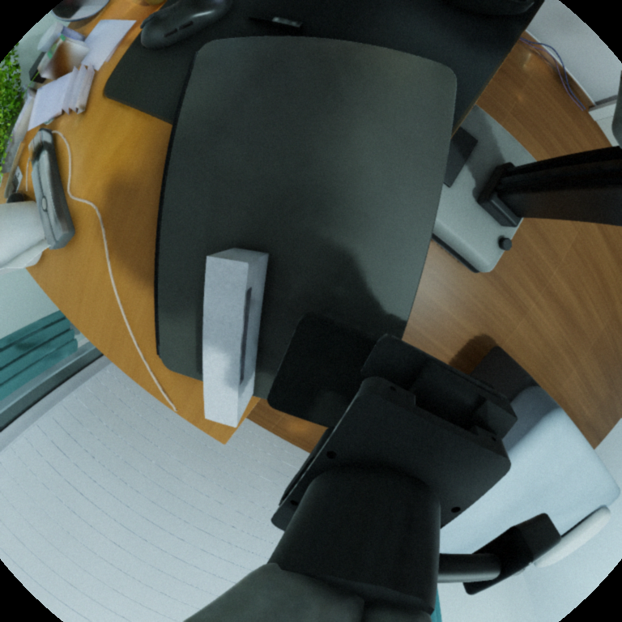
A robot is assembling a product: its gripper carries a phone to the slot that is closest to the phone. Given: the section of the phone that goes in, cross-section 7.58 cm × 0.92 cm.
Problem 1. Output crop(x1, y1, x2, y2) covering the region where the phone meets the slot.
crop(190, 220, 430, 460)
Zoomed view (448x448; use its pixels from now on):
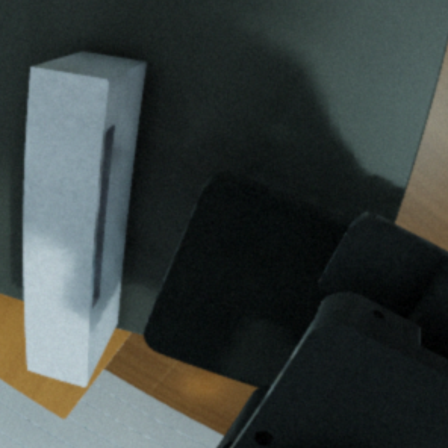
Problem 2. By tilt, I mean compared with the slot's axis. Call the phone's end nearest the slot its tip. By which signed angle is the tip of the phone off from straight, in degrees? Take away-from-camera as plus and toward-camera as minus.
-8°
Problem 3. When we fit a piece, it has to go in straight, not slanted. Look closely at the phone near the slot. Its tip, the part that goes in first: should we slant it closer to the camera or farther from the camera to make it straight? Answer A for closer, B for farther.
B
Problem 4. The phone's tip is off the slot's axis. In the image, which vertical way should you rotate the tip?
Down
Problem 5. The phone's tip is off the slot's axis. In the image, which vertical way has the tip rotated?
Up
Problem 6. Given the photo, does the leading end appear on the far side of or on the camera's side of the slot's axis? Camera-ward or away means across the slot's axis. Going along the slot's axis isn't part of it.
camera's side
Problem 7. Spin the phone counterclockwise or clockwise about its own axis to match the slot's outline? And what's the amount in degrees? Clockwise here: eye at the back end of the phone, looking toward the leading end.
0 degrees
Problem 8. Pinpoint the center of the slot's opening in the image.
(101, 222)
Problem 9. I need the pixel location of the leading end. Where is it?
(171, 262)
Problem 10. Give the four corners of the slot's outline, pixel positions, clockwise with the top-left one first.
(106, 130), (115, 123), (99, 297), (92, 310)
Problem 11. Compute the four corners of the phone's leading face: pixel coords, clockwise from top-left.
(208, 172), (205, 182), (139, 339), (144, 324)
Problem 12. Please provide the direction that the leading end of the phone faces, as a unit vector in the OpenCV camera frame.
[-0.92, -0.38, -0.07]
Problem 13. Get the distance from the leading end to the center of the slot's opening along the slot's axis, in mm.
31.1
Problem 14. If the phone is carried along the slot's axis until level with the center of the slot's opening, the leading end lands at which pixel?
(86, 242)
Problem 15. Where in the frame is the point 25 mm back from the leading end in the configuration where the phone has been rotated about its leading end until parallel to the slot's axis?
(242, 277)
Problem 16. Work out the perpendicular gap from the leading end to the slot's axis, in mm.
16.8
